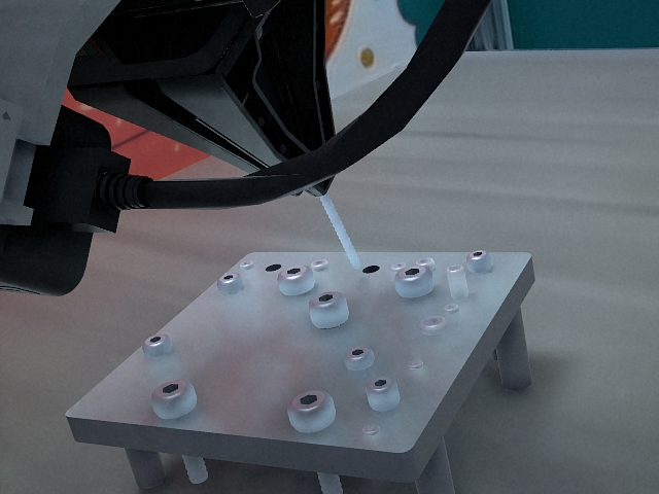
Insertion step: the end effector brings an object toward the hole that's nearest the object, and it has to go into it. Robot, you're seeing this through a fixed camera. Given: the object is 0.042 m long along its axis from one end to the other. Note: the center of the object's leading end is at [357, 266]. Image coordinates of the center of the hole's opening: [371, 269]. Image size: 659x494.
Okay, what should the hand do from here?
Tilt the object's tail end 10 deg right and 15 deg farther from the camera, pivoting on its bottom. Shift the object 4.2 mm right and 6.4 mm farther from the camera. Then guide it straight in.
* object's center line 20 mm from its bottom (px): [336, 222]
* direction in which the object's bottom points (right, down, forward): [0.36, 0.73, 0.58]
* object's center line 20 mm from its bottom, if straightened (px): [345, 212]
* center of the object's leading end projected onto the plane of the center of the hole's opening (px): [360, 279]
